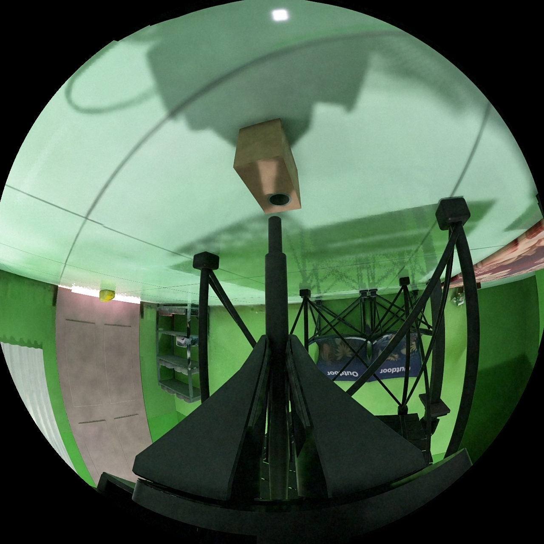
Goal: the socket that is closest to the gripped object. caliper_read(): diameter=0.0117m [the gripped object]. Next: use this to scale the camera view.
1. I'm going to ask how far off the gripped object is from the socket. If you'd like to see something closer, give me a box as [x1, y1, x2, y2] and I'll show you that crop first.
[210, 170, 330, 290]
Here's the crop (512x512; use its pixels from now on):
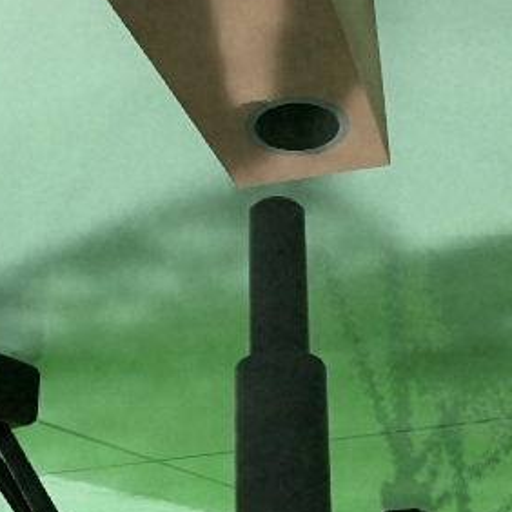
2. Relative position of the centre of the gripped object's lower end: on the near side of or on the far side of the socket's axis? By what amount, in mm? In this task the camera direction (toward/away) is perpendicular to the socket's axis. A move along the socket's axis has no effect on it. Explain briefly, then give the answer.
Leading end at (276, 208), socket at (297, 127)
Gap along the axis ≈ 15.6 mm
Pushed straight in, it lands at (274, 116)
Its miss has a component of 11.5 px to the near side
Scale that way ≈ 3.88 px/mm
Offset = 11.5 / 3.88 = 3.0 mm
Answer: Near side, 3.0 mm
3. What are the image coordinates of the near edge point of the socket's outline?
(296, 102)
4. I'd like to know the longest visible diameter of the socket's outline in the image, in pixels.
85 px
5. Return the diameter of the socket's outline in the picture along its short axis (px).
48 px
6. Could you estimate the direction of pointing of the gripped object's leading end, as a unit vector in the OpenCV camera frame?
[-0.02, -0.97, 0.23]
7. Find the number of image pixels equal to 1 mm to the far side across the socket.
3.8
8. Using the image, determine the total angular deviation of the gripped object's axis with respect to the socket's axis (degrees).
1°
